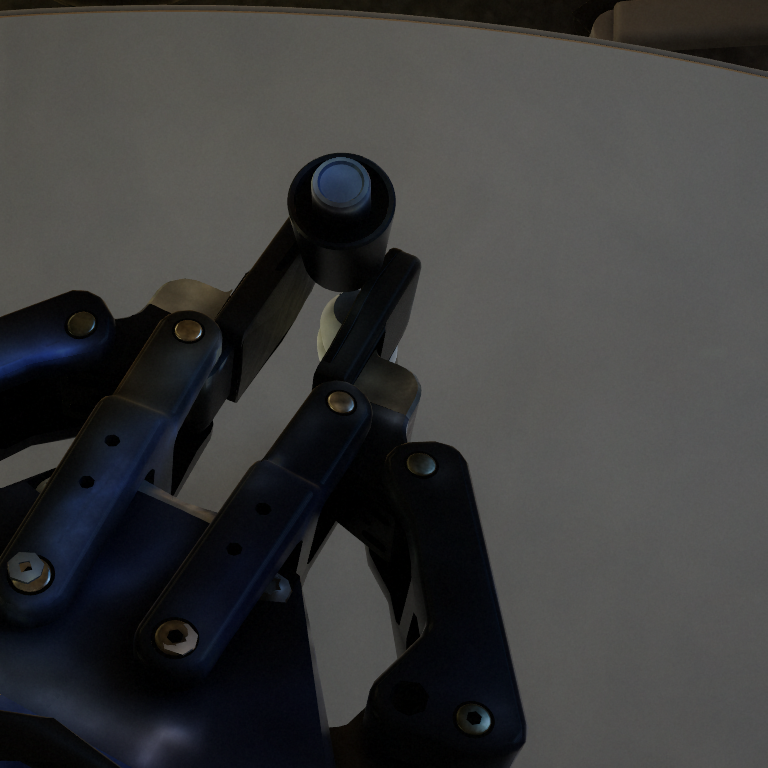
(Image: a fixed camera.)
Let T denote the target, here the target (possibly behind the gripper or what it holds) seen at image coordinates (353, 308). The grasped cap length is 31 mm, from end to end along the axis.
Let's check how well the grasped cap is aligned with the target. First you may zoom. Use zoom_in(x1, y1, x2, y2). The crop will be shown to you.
zoom_in(210, 170, 410, 370)
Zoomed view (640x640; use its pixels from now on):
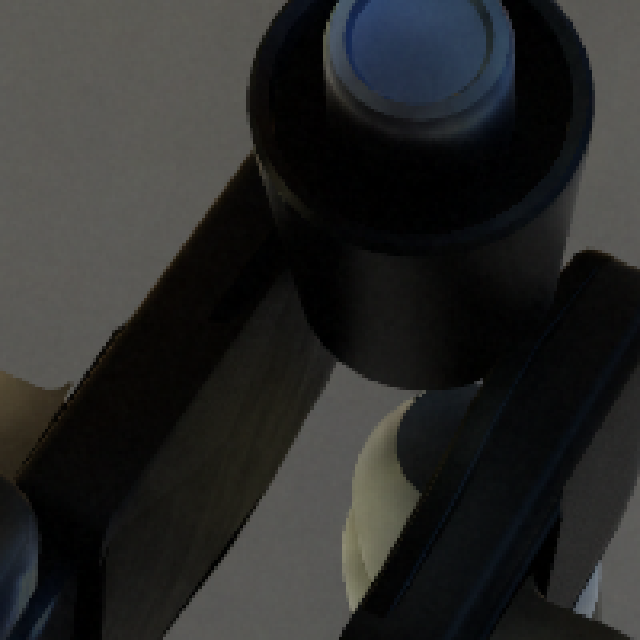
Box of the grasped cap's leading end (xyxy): [295, 158, 557, 397]
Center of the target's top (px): [460, 444]

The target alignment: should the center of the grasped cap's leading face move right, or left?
Right

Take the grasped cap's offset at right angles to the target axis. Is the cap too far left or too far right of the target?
left

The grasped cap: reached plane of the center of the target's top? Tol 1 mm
No
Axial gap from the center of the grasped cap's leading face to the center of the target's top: 15.1 mm
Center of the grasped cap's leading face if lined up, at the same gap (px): [452, 364]

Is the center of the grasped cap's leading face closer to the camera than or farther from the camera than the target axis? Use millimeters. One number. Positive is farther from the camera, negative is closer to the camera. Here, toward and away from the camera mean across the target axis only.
+5.6

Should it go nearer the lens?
Yes
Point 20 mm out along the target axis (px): [450, 337]
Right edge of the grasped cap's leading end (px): [557, 265]

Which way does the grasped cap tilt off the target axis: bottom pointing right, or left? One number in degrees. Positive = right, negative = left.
-1.7

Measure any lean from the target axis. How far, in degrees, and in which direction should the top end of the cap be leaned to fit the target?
1.7° to the left

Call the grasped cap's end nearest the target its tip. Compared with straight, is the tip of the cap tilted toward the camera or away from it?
The tip is tilted 4.5° toward the camera.
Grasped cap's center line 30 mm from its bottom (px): [419, 42]
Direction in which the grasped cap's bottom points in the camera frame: [-0.01, 0.34, 0.94]
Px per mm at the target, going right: 16.1
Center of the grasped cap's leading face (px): [426, 276]
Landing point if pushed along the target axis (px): [435, 359]
